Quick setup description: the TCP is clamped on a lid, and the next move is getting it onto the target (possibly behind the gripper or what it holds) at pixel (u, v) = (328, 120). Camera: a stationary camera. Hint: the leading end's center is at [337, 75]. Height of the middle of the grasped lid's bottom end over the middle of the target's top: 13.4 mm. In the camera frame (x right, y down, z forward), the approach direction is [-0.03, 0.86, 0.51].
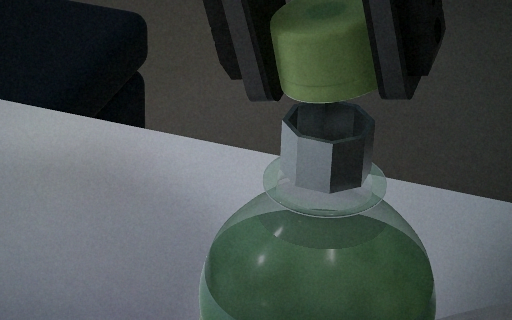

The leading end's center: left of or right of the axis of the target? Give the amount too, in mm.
2 mm right

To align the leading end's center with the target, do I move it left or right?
left

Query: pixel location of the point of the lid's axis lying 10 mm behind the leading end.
[330, 39]

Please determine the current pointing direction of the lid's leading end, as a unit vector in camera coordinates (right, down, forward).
[0.20, 0.86, 0.47]

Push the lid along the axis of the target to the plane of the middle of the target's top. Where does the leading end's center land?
[334, 122]

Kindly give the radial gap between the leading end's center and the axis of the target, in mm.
2
